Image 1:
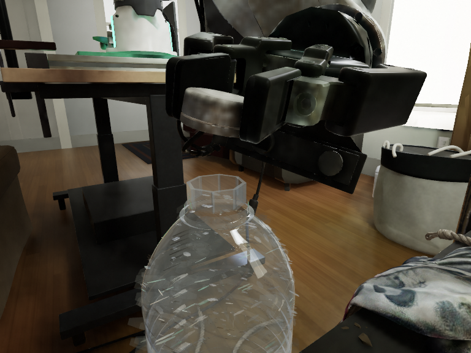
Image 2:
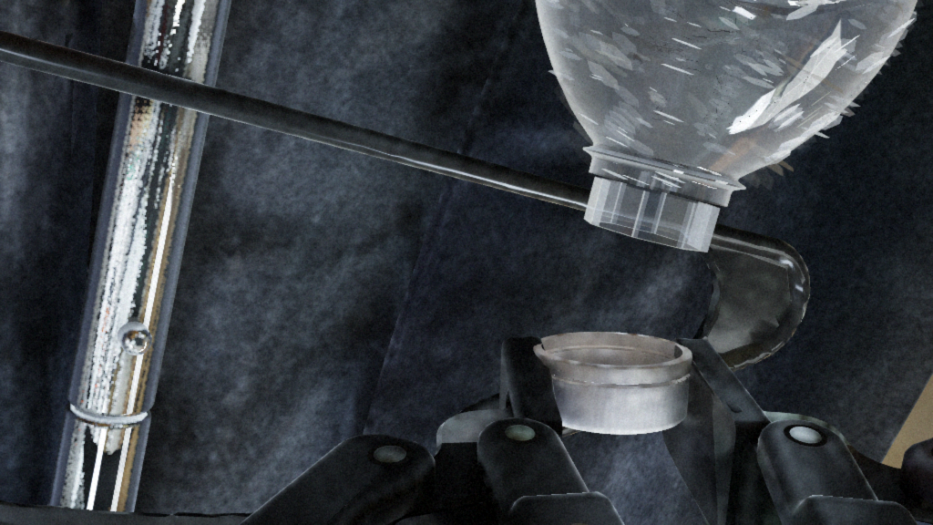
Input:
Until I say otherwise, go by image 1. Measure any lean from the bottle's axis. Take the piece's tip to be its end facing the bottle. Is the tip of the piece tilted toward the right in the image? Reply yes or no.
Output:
no
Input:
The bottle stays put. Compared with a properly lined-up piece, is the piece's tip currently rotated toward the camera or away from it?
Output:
The tip is rotated 5° away from the camera.
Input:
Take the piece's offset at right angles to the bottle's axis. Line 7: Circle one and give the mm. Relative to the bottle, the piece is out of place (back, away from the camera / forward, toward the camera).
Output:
Back, away from the camera, 5.0 mm
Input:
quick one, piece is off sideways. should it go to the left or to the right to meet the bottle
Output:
to the left
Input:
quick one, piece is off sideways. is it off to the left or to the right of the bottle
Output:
to the right
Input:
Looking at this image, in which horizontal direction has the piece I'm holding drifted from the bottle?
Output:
To the right.
